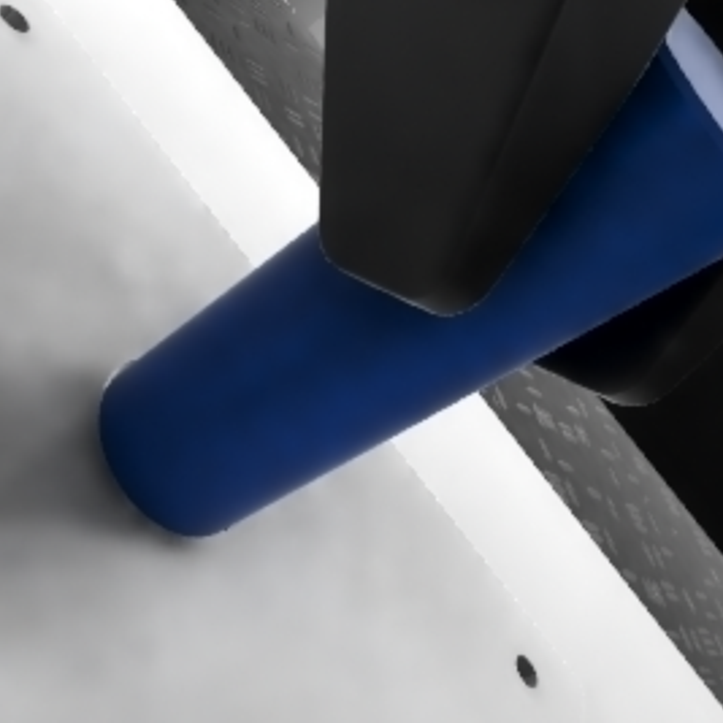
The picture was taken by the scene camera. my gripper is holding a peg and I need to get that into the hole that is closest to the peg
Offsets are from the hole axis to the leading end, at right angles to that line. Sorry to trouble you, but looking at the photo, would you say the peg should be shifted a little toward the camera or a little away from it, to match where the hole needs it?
away

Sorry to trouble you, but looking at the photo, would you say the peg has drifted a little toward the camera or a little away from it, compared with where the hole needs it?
toward

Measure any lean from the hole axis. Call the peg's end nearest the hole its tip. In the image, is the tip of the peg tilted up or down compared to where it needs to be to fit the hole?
up

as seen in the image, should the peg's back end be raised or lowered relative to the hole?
it should be raised.

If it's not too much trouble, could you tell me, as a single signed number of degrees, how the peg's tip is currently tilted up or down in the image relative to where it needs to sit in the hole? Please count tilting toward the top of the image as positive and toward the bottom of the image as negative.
+2°

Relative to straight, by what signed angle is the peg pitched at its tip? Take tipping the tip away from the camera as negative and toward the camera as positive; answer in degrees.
-5°

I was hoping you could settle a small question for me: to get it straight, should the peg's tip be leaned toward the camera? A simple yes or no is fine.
Yes

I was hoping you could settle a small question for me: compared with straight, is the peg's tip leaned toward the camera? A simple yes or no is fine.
No
